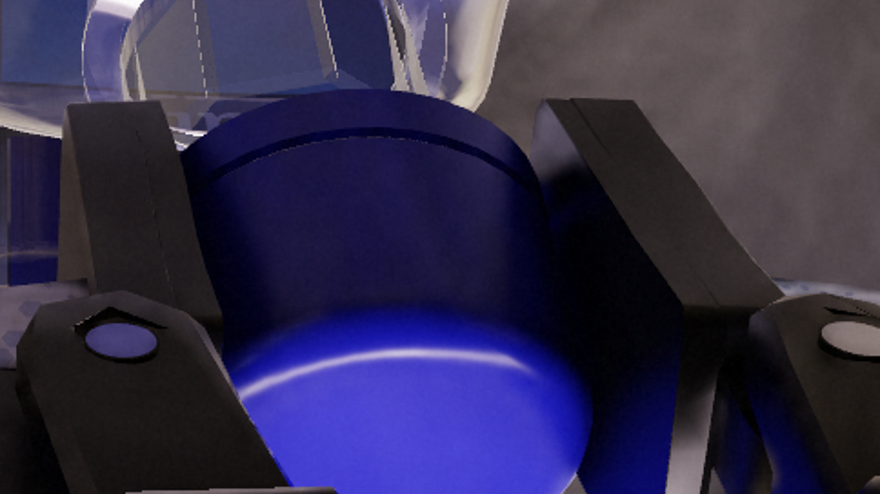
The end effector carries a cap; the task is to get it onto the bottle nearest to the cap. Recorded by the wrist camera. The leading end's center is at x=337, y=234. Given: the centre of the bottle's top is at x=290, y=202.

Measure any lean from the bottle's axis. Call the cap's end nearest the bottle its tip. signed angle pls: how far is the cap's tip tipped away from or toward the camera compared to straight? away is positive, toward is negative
-10.3°

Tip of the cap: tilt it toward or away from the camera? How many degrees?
Away, 10.3°

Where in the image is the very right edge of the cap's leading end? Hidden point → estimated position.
x=543, y=200

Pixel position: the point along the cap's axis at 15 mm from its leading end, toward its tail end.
x=364, y=387

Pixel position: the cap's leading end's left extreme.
x=137, y=267

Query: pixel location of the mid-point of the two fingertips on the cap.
x=332, y=230

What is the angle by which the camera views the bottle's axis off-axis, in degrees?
37.2

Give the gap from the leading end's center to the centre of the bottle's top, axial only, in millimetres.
5

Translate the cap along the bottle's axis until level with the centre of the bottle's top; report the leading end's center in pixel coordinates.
x=328, y=194

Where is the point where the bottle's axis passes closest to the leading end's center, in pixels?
x=297, y=241
